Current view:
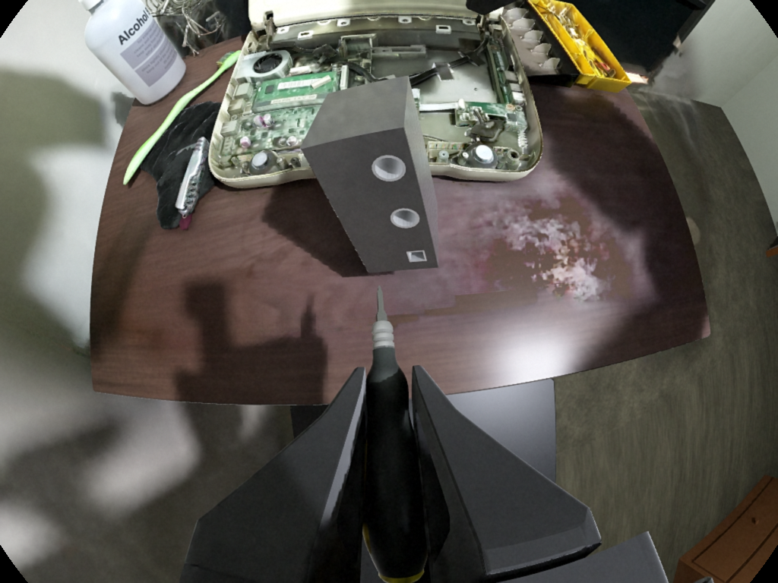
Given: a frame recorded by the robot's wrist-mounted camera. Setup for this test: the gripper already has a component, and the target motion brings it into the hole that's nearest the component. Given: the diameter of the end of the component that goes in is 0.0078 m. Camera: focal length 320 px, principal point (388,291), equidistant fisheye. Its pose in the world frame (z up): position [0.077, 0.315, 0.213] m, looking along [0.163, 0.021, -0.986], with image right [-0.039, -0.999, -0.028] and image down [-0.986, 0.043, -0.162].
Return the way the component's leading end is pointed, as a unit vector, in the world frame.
[0.97, 0.04, -0.25]

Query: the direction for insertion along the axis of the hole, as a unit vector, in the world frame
[0.93, -0.10, -0.35]

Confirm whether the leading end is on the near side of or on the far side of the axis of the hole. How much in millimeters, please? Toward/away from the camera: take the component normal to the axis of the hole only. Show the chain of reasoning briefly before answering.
Leading end at (379,285), hole at (404,218)
Gap along the axis ≈ 35.0 mm
Pushed straight in, it lands at (386,218)
Its miss has a component of 1.2 px to the far side
Scale that way ≈ 1.53 px/mm
Offset = 1.2 / 1.53 = 0.8 mm
Answer: 0.8 mm to the far side

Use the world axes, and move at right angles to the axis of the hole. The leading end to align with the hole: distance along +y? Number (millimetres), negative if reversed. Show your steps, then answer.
Move right ≈ 8.0 mm, along [-0.13, -0.99, -0.04]
Move to the far side ≈ -0.8 mm, along [-0.34, 0.08, -0.94]
y: 8.0 × -0.99 + -0.8 × 0.08 = -8.0 mm
Answer: -8.0

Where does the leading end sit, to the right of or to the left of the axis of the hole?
left

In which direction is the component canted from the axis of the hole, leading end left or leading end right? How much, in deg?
9 deg left

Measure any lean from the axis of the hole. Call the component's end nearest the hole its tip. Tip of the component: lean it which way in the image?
Right

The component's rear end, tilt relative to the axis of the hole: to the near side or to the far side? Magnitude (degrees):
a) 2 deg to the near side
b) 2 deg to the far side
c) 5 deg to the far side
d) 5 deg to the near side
c

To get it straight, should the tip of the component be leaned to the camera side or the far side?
Lean it 5° to the far side.

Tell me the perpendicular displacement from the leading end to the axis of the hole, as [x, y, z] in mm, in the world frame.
[-0.7, -8.0, 0.4]

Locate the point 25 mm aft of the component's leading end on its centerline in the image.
(383,350)

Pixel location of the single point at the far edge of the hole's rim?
(404,226)

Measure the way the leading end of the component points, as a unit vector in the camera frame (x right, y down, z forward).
[-0.07, -0.91, 0.41]

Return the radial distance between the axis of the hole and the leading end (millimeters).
8.1
